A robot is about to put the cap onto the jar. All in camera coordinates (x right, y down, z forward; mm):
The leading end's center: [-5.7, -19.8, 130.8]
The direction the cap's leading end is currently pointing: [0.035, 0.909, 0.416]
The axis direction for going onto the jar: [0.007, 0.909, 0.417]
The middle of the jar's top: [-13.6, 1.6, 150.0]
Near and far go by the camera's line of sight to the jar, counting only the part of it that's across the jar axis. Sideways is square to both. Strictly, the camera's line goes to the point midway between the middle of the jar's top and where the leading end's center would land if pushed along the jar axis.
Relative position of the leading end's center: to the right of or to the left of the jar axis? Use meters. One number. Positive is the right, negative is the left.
0.0075
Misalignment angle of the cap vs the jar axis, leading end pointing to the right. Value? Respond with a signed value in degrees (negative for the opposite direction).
2
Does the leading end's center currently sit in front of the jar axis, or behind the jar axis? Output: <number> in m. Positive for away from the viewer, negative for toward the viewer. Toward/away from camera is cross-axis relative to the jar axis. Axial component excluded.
-0.0092
